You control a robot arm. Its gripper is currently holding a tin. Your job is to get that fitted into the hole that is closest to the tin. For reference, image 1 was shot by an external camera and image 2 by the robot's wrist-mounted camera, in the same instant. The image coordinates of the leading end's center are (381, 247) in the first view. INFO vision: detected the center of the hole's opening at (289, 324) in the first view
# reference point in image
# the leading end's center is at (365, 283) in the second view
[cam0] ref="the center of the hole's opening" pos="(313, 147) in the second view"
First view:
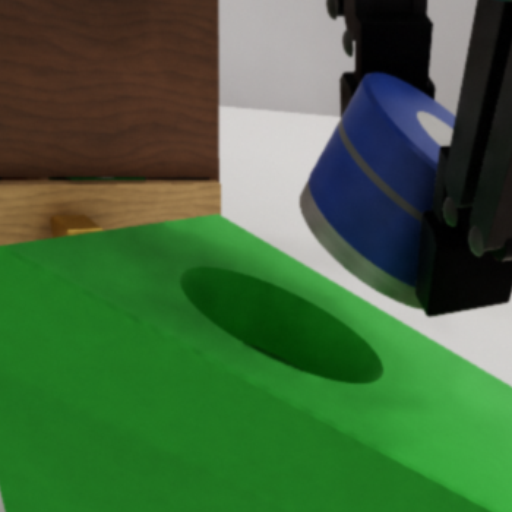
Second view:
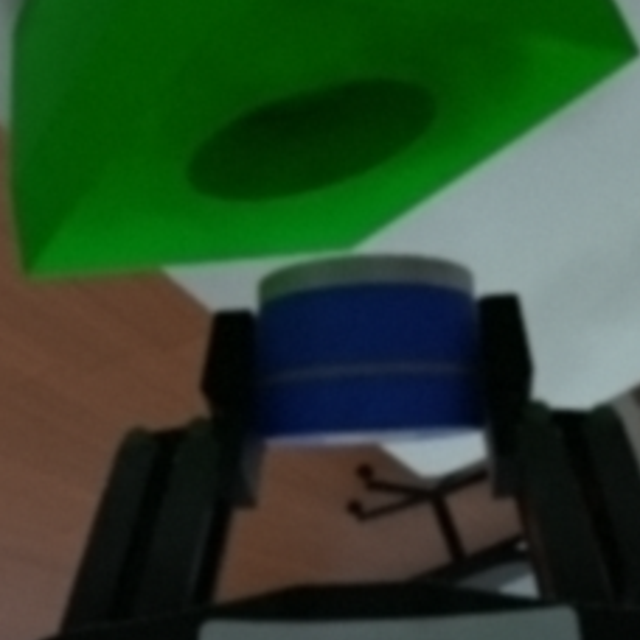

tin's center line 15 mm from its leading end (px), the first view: (418, 191)
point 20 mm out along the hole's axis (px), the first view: (329, 239)
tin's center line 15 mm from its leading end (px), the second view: (369, 368)
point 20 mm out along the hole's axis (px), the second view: (348, 257)
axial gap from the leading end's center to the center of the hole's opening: 22 mm
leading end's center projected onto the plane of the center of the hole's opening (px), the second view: (328, 169)
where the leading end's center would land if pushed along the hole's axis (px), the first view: (337, 335)
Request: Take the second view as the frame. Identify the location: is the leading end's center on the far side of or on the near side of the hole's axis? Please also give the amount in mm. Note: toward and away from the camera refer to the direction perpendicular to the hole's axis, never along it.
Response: far side, 13 mm
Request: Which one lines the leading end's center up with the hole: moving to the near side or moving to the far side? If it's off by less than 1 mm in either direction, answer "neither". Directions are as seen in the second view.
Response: near side
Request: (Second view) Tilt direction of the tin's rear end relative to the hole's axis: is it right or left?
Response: left
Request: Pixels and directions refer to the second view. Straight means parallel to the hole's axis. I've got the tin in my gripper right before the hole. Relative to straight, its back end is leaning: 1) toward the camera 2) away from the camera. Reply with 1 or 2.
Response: 1
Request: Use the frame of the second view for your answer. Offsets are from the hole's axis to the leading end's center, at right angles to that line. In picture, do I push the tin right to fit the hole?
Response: No
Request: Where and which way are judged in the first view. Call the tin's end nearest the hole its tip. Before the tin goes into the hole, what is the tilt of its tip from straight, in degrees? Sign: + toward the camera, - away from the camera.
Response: -14°
